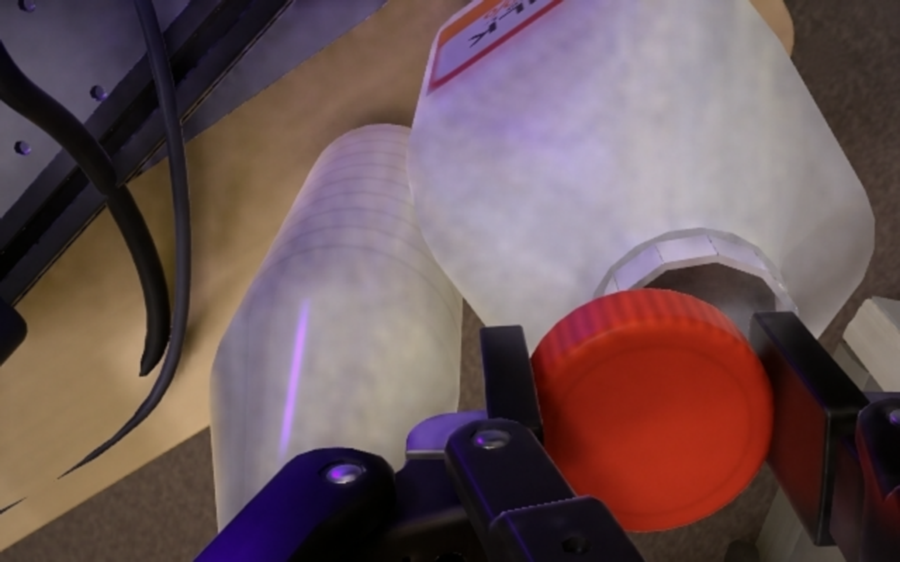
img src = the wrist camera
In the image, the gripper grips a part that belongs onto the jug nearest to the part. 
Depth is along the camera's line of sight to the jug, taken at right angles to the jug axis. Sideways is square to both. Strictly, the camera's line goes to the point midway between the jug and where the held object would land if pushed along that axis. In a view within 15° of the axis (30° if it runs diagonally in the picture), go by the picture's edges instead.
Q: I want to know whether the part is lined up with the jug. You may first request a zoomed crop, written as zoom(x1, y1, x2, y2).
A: zoom(350, 52, 860, 562)
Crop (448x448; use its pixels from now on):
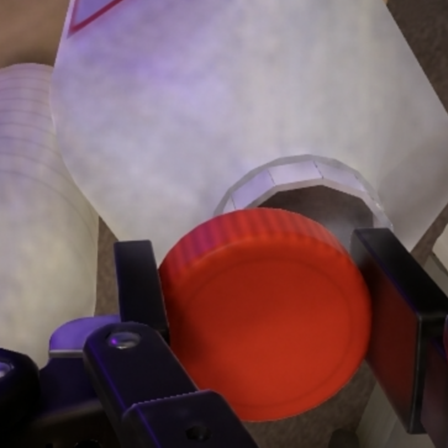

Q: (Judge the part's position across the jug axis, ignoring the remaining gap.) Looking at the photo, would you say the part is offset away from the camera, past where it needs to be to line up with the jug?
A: Yes

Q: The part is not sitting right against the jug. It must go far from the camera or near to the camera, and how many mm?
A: Near to the camera, by 1.7 mm.

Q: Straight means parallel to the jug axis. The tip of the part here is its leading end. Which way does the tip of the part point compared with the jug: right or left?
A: Left

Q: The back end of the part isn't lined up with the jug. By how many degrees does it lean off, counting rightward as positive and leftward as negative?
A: +2°

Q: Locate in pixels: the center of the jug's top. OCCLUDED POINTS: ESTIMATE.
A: [306, 259]

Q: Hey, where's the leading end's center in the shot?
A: [251, 298]

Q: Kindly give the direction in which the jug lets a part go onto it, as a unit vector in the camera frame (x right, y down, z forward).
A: [0.02, -0.40, 0.92]

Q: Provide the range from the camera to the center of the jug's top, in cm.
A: 17.3 cm

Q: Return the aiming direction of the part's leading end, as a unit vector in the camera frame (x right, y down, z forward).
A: [0.00, -0.40, 0.92]

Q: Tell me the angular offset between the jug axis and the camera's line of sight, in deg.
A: 30°

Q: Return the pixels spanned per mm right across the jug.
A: 5.3

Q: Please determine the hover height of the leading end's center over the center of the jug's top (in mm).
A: 4.5 mm

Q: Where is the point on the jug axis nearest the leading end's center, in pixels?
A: [311, 270]

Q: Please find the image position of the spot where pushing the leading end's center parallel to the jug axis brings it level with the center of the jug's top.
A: [248, 287]
